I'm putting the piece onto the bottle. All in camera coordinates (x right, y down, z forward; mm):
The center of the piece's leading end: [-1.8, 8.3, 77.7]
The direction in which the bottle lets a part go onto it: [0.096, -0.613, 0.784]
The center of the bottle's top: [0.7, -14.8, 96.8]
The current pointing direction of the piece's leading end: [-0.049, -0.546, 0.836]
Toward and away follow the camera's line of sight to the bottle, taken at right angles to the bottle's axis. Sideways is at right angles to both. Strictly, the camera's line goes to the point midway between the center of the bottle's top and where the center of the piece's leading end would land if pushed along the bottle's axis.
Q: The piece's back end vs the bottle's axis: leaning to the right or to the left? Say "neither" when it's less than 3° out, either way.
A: Right
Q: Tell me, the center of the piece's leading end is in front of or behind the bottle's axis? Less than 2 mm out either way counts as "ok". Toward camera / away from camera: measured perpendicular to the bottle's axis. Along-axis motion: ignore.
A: Behind
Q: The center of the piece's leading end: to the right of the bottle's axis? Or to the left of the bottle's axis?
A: Right
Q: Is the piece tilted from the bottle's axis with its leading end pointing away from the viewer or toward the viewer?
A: Away
